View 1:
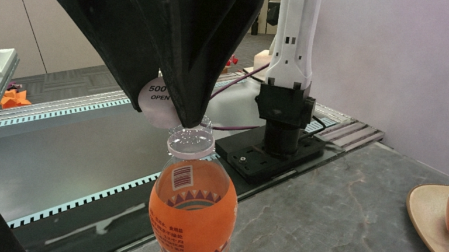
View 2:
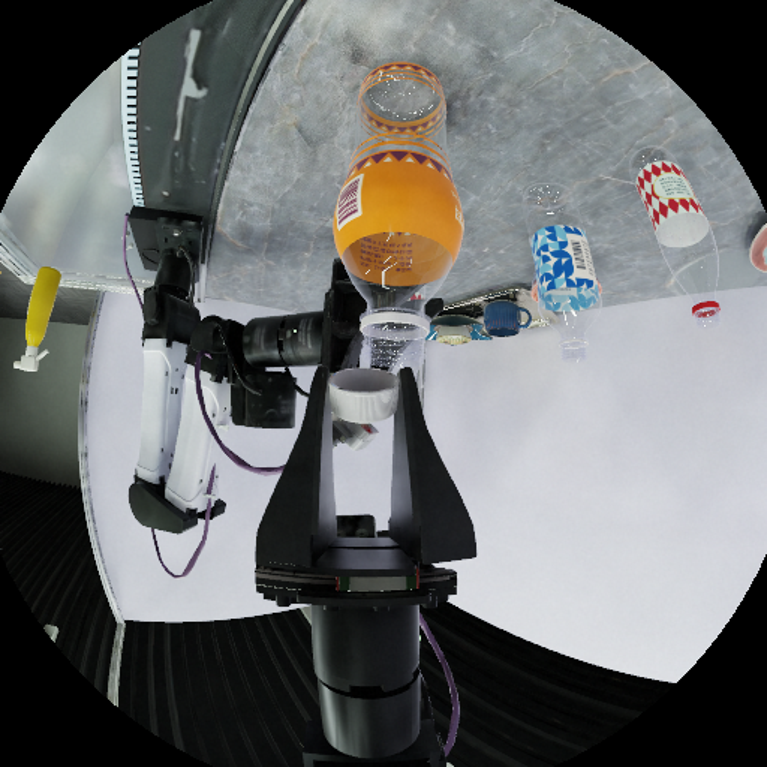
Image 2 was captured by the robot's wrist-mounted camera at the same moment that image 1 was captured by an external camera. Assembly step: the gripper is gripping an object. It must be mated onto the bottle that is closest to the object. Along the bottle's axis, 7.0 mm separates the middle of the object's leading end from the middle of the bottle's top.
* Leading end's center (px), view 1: [170, 108]
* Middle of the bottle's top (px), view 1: [190, 121]
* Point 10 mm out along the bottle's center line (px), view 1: [189, 106]
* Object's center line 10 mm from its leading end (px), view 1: [165, 97]
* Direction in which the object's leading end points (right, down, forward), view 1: [0.15, 0.58, 0.80]
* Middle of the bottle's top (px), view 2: [393, 363]
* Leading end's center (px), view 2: [364, 378]
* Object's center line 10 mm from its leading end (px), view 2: [363, 400]
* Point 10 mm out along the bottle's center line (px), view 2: [392, 386]
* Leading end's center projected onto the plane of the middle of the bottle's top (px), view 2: [365, 362]
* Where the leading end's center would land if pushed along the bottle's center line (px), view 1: [171, 118]
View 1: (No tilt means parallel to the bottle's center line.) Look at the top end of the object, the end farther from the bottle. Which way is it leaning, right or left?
Left
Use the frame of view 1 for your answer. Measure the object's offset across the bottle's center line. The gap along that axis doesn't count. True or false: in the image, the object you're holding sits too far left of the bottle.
True
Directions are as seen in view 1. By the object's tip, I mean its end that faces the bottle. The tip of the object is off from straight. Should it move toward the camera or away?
toward
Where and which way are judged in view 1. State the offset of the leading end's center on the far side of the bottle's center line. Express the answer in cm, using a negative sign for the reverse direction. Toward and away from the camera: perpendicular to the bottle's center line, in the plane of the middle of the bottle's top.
+0.57
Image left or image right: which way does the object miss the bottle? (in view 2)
Image left
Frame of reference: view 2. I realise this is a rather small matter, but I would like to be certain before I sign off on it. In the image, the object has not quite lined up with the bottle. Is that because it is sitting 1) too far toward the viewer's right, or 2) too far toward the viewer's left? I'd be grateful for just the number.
2
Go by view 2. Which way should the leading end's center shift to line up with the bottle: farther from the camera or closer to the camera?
Closer
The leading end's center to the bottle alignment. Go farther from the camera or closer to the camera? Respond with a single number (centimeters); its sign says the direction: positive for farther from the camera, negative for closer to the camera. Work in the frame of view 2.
-0.16
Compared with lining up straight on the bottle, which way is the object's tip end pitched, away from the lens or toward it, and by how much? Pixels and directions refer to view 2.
Toward the lens, 27°
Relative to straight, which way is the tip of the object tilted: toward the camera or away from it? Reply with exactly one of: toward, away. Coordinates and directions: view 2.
toward
